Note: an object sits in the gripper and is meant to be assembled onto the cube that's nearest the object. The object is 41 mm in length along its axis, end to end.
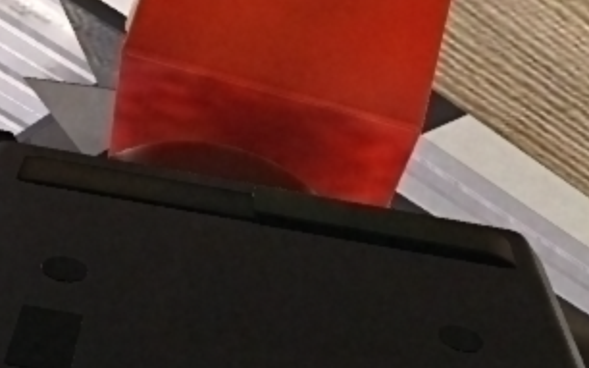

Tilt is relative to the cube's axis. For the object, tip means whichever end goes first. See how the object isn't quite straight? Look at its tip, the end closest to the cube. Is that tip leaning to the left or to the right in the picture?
Left
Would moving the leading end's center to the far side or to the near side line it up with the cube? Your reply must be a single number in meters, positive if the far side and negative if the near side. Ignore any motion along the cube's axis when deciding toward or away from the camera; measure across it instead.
-0.001
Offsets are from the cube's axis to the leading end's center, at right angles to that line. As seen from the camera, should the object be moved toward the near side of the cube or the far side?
near
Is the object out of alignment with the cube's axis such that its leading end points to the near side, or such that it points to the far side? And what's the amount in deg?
far side, 18 degrees
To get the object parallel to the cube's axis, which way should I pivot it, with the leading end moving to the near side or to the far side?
near side
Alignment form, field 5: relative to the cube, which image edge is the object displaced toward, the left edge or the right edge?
Left edge
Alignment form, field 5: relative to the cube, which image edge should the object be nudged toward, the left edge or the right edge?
Right edge
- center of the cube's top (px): [249, 171]
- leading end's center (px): [198, 245]
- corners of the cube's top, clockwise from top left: [117, 48], [430, 139], [360, 273], [100, 197]
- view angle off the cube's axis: 60 degrees
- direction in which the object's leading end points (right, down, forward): [0.12, -0.70, 0.70]
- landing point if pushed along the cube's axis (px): [222, 166]
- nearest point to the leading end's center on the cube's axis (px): [227, 251]
